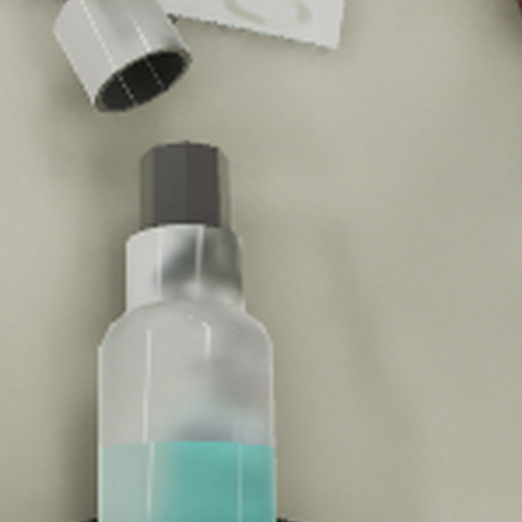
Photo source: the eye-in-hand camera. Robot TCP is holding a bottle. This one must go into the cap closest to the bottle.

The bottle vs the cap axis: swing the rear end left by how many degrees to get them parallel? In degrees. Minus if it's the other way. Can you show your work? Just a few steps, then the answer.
Leading end at (184, 159)
50 mm back along its center line: (186, 381)
If it were straight, that would be at (294, 354)
The difference has a component of 106.3 px left
At about 4.76 px/mm, that's 106.3 / 4.76 = 22.3 mm
Its rear end leans asin(22.3 / 50) = 26° that way, so its leading end points right
Answer: -26
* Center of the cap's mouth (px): (143, 81)
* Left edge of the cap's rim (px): (102, 104)
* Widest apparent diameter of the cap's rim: 93 px
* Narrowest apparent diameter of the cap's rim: 38 px
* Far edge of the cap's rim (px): (152, 97)
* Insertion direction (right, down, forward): [-0.45, -0.86, 0.24]
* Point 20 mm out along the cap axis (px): (184, 151)
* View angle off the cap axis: 66°
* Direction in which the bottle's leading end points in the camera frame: [0.00, -0.97, 0.26]
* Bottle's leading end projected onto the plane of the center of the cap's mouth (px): (140, 83)
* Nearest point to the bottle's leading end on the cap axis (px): (187, 157)
